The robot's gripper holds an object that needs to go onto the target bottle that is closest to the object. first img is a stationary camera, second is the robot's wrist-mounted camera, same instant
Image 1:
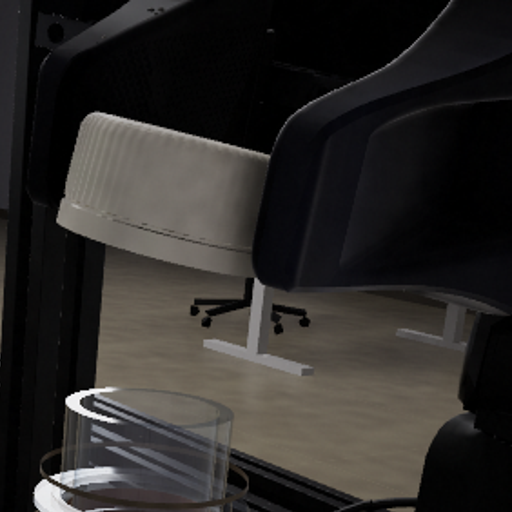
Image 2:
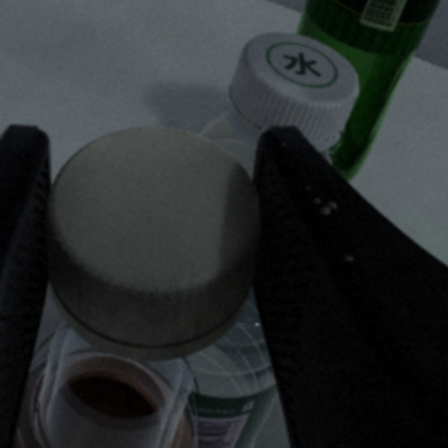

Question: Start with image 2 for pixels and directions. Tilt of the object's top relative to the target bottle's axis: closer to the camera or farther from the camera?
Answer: closer

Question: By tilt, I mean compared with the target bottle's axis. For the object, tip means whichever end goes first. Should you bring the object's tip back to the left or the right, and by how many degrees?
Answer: The left, 8°

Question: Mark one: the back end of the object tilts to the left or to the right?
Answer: left
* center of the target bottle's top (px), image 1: (149, 406)
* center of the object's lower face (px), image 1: (162, 246)
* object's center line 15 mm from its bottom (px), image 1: (190, 143)
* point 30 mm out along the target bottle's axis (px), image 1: (167, 204)
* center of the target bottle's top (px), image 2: (123, 358)
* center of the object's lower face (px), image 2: (151, 265)
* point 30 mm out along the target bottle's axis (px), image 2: (158, 240)
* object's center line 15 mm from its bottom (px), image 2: (154, 201)
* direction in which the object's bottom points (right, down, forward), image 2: [-0.05, 0.80, 0.60]
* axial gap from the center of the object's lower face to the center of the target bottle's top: 24 mm
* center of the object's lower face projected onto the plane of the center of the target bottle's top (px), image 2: (123, 357)
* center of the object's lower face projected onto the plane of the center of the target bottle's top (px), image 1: (148, 406)
